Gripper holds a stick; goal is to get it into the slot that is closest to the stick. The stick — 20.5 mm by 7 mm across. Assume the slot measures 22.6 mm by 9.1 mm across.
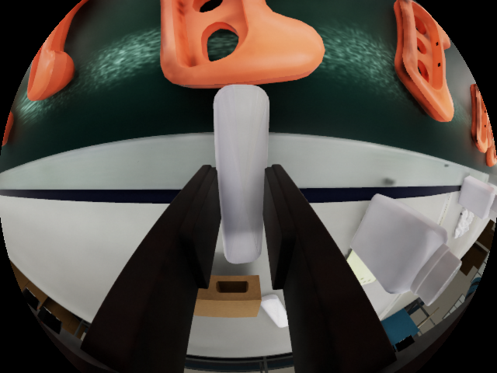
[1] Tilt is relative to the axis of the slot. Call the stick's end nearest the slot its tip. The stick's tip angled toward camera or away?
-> toward
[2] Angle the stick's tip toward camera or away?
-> away
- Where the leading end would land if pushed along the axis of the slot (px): (243, 281)
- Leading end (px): (243, 260)
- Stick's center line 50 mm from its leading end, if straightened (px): (243, 187)
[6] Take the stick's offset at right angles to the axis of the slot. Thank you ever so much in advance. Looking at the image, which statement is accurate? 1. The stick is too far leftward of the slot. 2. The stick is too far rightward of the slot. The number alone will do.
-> 2
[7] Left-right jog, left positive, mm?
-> 7.8 mm
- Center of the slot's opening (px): (232, 287)
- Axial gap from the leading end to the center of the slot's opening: 29.3 mm
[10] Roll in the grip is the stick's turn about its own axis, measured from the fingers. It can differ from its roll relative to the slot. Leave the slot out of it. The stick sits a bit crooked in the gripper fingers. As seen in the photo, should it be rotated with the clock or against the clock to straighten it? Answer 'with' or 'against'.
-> with
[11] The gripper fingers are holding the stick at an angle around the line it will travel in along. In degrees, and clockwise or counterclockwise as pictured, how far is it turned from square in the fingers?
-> 10 degrees, counterclockwise
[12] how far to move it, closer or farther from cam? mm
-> closer, 4.2 mm
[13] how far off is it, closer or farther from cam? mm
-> farther, 4.2 mm
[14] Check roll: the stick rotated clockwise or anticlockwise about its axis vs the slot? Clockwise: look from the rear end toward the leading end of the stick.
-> Anticlockwise
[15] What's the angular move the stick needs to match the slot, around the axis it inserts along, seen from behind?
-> 7 degrees clockwise
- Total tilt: 7°
